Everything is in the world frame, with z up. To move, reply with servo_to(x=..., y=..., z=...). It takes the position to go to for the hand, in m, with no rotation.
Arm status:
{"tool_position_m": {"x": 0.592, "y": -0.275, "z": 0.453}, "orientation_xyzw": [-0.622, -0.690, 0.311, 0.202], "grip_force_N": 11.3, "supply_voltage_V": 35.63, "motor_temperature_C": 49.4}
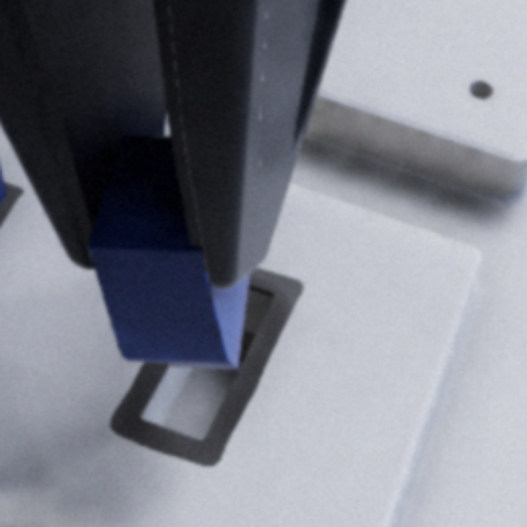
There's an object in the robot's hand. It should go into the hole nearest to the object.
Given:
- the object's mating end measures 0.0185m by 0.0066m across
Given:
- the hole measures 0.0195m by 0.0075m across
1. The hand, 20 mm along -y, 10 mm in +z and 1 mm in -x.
servo_to(x=0.591, y=-0.295, z=0.463)
